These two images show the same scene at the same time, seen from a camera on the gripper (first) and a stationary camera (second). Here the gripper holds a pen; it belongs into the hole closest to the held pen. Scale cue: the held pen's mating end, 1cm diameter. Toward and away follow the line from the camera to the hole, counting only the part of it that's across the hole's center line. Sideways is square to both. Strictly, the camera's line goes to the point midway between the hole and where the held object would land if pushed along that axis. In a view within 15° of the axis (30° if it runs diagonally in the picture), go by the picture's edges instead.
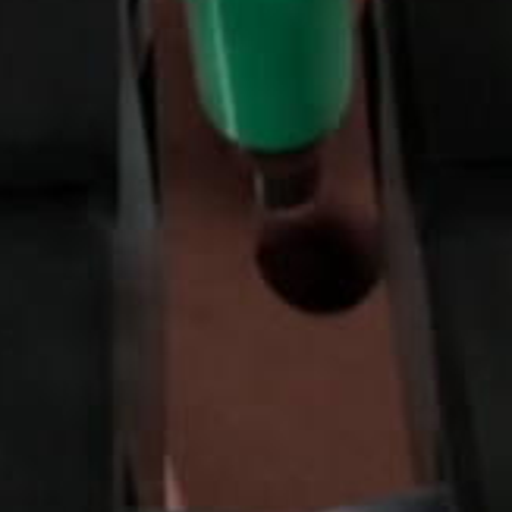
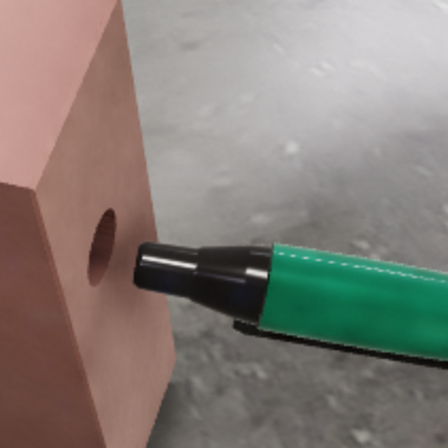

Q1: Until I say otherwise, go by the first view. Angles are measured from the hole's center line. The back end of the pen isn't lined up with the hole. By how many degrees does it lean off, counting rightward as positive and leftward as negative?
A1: -12°

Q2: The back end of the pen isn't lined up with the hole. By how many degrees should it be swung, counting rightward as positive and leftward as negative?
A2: +12°

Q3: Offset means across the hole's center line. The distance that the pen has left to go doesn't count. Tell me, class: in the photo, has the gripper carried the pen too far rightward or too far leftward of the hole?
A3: It has carried it too far leftward.

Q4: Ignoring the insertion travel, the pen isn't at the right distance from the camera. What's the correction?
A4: Bring it closer to the camera.

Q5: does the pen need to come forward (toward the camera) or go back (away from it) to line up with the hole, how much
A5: forward, 2.6 mm
